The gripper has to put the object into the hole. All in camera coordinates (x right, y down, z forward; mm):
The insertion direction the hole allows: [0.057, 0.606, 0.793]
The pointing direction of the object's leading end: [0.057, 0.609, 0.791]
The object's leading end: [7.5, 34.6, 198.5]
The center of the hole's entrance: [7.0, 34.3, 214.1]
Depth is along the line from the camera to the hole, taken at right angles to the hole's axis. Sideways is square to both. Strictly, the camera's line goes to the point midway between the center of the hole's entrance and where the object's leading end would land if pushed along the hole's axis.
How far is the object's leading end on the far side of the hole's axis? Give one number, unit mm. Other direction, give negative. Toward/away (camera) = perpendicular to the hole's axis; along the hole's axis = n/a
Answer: -9.7
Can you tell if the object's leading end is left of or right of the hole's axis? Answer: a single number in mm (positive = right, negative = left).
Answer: +0.8
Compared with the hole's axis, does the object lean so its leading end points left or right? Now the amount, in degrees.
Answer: 0.0°
